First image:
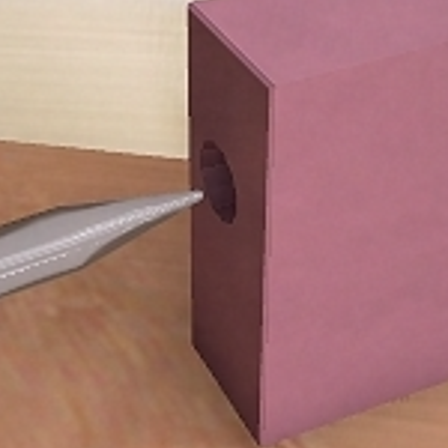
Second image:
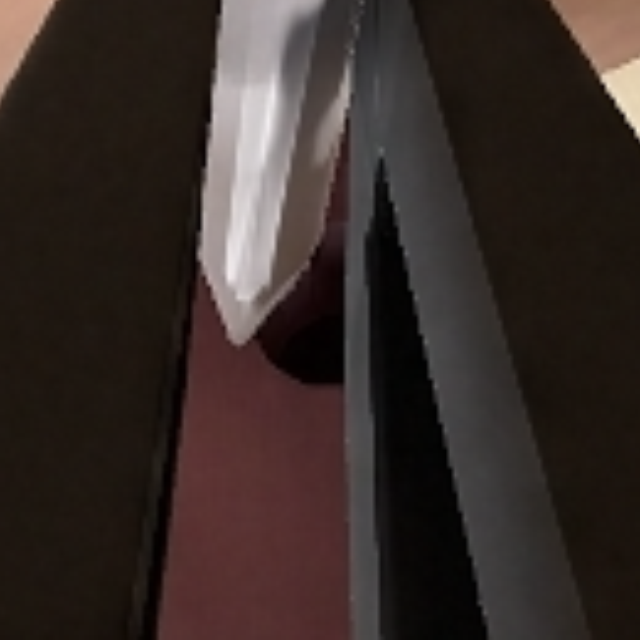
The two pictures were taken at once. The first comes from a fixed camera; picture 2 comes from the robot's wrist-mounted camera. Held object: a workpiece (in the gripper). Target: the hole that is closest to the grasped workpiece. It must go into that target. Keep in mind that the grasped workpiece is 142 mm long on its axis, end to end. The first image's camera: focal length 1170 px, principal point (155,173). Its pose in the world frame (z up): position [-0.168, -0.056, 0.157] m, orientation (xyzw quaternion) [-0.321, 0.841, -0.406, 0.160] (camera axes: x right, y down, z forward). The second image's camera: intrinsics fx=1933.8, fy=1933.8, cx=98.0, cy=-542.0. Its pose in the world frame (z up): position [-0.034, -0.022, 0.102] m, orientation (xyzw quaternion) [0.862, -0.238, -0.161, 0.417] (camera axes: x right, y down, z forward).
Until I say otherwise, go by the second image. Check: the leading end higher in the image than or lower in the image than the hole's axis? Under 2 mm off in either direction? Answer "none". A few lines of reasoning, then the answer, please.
Leading end at (238,338), hole at (324,302)
Gap along the axis ≈ 4.7 mm
Pushed straight in, it lands at (244,356)
Its miss has a component of 50.5 px down in the image
Scale that way ≈ 16.02 px/mm
Offset = 50.5 / 16.02 = 3.2 mm
Final answer: Lower
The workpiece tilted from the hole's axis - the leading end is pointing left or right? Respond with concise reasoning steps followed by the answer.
Leading end at (238,338)
30 mm back along its center line: (272,91)
If it were straight, that would be at (188,195)
The difference has a component of 86.4 px right
At about 18.77 px/mm, that's 86.4 / 18.77 = 4.6 mm
Its back end leans asin(4.6 / 30) = 9° that way, so its leading end points left
Final answer: Left
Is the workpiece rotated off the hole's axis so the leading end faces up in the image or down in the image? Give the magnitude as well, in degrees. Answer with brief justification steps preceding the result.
Leading end at (238,338)
30 mm back along its center line: (272,91)
If it were straight, that would be at (188,195)
The difference has a component of 105.0 px up in the image
At about 18.96 px/mm, that's 105.0 / 18.96 = 5.5 mm
Its back end leans asin(5.5 / 30) = 11° that way, so its leading end points down in the image
Final answer: Down, 11 deg
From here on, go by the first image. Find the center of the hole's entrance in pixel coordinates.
(218,182)
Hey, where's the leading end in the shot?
(201,194)
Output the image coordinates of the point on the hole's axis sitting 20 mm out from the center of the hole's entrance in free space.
(64,225)
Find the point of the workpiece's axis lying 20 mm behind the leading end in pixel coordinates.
(37,249)
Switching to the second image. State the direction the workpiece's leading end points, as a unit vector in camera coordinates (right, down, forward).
[-0.01, 0.75, 0.66]
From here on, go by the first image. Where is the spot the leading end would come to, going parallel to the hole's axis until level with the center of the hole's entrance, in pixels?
(238,183)
